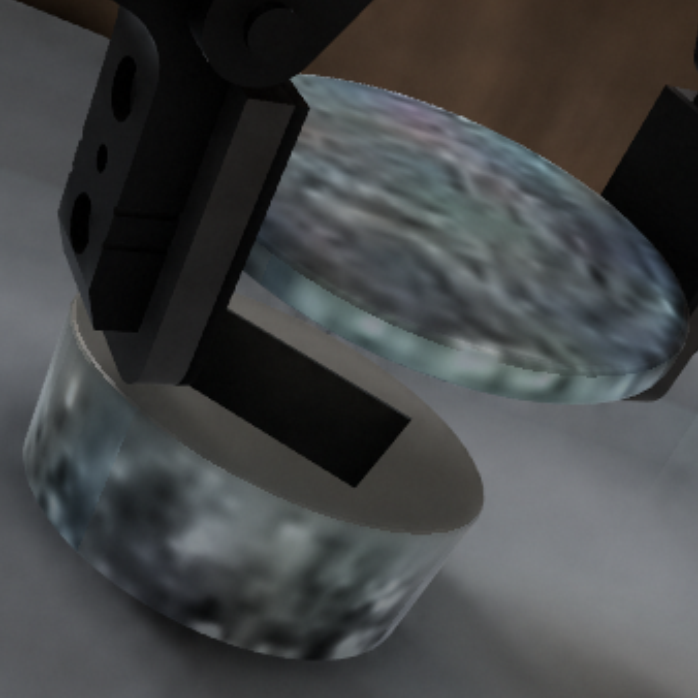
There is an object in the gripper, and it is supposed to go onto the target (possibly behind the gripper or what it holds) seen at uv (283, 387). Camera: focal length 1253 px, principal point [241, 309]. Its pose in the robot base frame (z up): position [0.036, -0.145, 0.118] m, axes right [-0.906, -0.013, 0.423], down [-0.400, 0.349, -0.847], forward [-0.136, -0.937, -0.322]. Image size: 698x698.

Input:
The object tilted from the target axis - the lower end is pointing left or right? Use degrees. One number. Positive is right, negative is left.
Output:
3

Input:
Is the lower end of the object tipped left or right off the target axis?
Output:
right

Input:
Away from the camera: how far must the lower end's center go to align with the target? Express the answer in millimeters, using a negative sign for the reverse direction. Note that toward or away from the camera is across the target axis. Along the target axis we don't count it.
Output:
5.3

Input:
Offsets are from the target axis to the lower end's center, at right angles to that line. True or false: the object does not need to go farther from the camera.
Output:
False

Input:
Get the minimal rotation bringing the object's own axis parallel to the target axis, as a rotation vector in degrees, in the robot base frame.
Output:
[11, -6, 0]

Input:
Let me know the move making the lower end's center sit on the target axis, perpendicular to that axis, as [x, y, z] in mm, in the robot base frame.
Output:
[5.2, -6.7, 0.0]

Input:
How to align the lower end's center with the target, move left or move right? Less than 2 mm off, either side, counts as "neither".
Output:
left

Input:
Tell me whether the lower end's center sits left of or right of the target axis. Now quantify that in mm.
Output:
right, 6.6 mm

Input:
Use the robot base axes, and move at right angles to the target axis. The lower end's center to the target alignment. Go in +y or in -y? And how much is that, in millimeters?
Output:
-y, 6.7 mm

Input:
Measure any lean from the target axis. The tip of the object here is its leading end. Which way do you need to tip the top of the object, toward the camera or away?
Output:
away

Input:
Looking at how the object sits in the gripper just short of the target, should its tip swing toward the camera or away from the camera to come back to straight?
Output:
Its tip should swing 12° toward the camera.
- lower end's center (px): [424, 234]
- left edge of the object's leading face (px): [186, 124]
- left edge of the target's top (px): [84, 280]
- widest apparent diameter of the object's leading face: 543 px
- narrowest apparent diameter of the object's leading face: 226 px
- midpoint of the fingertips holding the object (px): [388, 340]
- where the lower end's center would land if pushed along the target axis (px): [321, 424]
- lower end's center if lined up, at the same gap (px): [381, 202]
